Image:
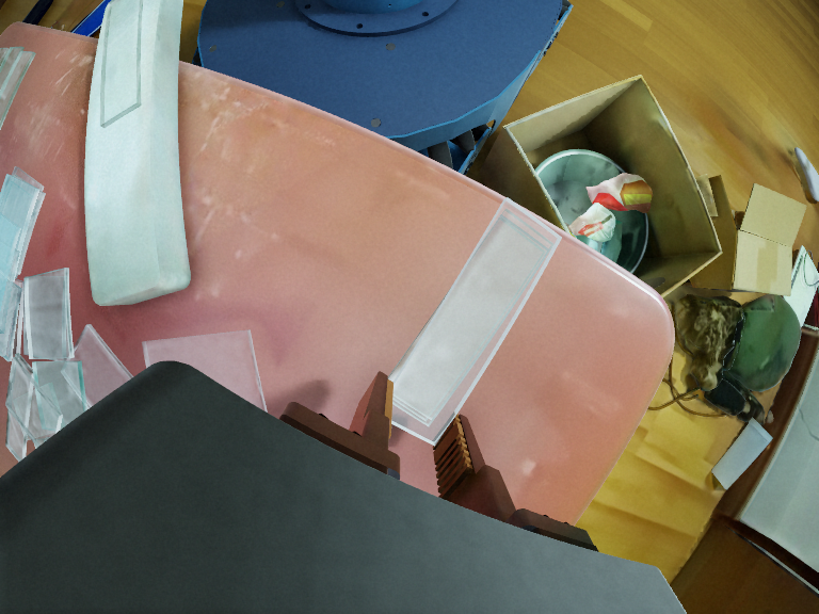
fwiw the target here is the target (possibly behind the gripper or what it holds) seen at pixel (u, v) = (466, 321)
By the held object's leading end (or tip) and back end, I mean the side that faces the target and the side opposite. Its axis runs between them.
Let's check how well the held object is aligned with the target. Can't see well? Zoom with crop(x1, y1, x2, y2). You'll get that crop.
crop(280, 80, 700, 500)
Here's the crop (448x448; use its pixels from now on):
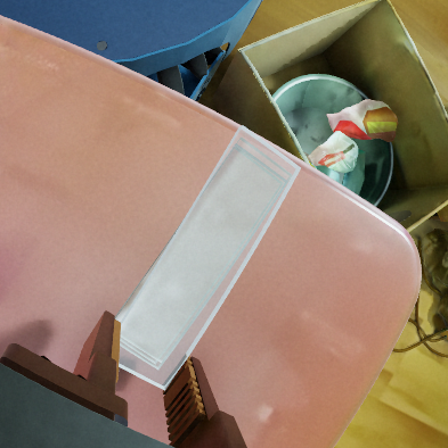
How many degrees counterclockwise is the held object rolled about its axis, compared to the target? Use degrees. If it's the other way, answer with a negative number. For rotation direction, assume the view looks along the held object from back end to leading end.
3
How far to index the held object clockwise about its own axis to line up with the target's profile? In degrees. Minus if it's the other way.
3
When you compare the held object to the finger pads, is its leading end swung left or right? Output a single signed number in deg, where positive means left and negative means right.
0
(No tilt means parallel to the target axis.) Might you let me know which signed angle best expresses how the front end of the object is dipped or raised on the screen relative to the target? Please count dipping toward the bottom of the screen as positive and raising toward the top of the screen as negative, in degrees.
-3°
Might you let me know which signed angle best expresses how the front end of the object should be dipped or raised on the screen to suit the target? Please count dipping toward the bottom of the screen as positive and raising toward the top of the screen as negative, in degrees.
+3°
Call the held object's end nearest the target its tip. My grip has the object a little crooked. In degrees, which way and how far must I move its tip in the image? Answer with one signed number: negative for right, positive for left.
-6°
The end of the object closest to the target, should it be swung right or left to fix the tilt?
It should be swung right.
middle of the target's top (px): (198, 258)
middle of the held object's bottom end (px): (203, 259)
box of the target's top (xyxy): [102, 141, 289, 371]
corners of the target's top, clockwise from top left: (235, 141), (289, 181), (158, 371), (102, 335)
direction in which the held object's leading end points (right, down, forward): [-0.11, -0.09, 0.99]
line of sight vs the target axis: 10°
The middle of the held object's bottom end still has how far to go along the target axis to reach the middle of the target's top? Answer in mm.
Can't tell exactly when looking along the axis: roughly 5 to 21 mm. A side view would settle it.
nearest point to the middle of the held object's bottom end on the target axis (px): (203, 260)
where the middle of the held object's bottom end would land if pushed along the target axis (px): (198, 257)
